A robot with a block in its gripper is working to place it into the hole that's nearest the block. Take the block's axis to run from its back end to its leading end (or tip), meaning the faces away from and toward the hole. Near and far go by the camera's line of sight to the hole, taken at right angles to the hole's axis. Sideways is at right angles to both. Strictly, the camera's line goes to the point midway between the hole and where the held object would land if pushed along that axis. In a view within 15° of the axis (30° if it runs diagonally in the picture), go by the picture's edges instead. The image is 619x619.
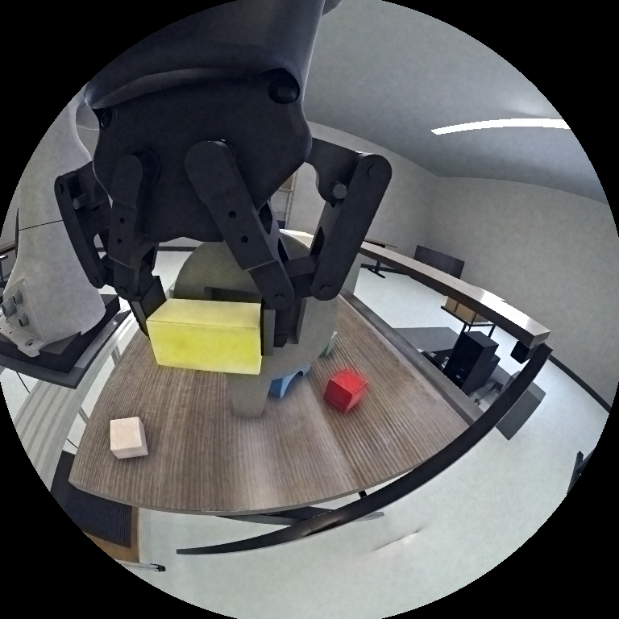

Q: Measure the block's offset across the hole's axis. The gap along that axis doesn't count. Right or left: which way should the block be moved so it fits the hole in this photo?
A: right
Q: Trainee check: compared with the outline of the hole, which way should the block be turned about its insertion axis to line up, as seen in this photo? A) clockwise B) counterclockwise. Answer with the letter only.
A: A
